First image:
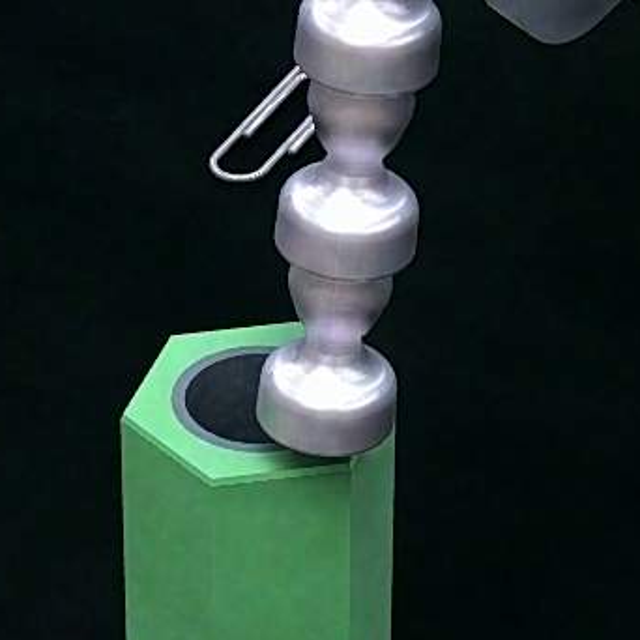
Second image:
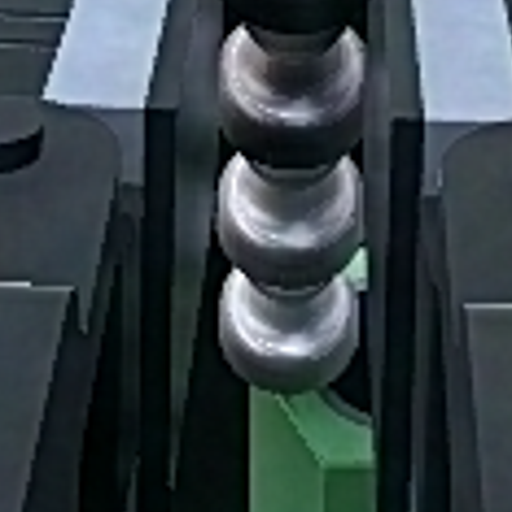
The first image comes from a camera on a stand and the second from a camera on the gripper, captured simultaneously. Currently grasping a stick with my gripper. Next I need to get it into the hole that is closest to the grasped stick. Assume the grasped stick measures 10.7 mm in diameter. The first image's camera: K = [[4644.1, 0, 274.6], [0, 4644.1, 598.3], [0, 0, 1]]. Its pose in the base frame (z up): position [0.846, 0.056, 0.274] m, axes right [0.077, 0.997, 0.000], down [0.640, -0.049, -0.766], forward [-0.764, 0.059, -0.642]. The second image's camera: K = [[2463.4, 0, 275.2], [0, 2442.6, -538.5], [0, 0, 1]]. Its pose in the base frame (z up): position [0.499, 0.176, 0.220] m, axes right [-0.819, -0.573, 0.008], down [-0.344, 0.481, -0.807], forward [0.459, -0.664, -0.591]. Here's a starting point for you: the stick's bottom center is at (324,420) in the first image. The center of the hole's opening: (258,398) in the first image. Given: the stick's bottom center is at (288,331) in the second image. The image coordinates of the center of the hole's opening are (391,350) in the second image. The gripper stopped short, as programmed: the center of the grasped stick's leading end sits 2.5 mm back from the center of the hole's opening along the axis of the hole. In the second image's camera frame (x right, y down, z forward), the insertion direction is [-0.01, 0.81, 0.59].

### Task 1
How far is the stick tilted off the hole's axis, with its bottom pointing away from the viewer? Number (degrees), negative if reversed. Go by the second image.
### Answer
+6.5
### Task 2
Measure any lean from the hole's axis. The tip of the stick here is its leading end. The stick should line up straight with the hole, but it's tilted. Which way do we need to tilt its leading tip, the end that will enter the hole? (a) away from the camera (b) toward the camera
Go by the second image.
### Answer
b
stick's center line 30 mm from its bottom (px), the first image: (363,83)
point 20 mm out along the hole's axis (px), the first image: (258,189)
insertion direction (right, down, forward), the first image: [0.00, 0.77, 0.64]
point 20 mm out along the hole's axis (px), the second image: (401,189)
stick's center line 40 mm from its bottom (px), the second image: (294,34)
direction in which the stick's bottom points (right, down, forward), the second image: [-0.01, 0.73, 0.68]
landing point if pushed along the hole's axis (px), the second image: (288,350)
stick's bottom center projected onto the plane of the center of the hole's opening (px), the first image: (324,446)
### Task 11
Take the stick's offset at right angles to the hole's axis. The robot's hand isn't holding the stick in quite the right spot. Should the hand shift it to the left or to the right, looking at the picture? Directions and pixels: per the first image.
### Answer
It should shift it to the left.
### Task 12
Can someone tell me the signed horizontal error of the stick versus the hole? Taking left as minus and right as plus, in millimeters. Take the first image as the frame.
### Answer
+5.1 mm
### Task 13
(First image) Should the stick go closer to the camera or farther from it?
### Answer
Farther
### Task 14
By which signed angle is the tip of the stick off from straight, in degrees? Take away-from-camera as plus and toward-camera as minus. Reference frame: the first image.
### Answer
-4.1°
